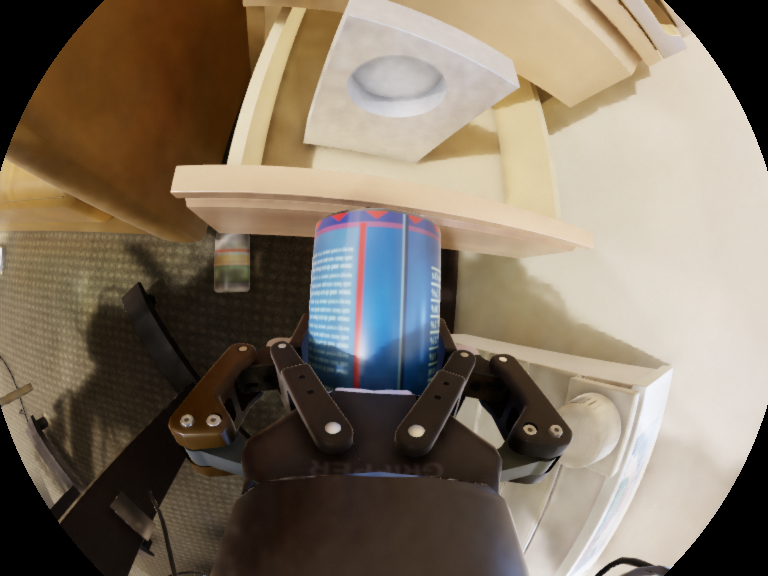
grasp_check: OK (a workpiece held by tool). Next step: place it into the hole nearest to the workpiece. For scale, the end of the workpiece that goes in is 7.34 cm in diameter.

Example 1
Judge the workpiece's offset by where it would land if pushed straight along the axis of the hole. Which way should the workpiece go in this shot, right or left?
It should go right.
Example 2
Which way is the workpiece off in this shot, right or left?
It's off to the left.
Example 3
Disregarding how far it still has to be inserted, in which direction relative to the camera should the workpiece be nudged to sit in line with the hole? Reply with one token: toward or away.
away
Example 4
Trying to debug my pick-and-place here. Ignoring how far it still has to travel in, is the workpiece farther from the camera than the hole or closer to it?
Closer
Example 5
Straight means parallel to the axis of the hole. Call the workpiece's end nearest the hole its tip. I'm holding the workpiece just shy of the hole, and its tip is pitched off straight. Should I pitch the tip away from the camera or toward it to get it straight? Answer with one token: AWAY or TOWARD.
TOWARD
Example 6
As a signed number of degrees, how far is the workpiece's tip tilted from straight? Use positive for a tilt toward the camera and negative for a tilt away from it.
-5°
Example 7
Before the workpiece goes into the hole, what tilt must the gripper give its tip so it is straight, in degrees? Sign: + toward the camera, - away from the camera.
+5°
